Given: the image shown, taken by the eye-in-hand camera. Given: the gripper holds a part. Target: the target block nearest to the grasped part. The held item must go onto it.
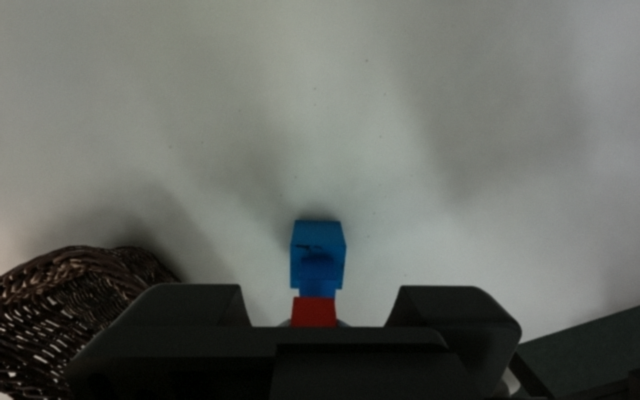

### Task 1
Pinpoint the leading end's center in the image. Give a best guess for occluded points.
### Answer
(312, 313)
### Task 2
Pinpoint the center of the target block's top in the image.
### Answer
(317, 294)
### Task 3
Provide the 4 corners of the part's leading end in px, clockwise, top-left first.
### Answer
(293, 296), (334, 297), (330, 329), (292, 328)
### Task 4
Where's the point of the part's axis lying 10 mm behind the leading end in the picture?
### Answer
(312, 324)
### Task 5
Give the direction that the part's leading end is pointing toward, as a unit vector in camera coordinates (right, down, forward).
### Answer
[-0.03, -0.29, 0.96]
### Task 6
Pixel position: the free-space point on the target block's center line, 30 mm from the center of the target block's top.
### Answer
(317, 328)
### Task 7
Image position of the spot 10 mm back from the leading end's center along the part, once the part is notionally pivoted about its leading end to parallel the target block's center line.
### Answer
(312, 325)
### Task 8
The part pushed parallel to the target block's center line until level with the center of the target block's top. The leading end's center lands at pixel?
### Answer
(313, 293)
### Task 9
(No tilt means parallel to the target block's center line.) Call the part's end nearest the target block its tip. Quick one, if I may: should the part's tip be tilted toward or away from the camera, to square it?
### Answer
Toward
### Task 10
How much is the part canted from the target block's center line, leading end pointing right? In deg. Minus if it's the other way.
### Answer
-1
